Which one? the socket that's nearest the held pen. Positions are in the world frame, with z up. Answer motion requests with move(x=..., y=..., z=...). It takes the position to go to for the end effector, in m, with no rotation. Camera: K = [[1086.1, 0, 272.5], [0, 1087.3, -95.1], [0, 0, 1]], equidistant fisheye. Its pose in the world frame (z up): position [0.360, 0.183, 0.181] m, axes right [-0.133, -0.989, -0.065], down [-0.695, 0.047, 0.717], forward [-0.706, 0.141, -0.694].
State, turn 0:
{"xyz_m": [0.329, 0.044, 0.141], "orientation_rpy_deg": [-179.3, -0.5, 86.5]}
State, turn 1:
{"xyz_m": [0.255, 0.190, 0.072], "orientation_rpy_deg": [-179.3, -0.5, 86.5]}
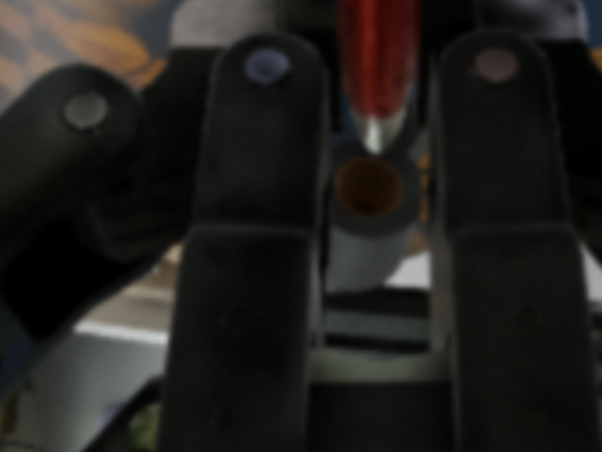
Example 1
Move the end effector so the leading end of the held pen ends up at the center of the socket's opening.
move(x=0.244, y=0.192, z=0.075)
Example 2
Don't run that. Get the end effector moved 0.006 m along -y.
move(x=0.255, y=0.184, z=0.072)
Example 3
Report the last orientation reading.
[-179.3, -0.5, 86.5]
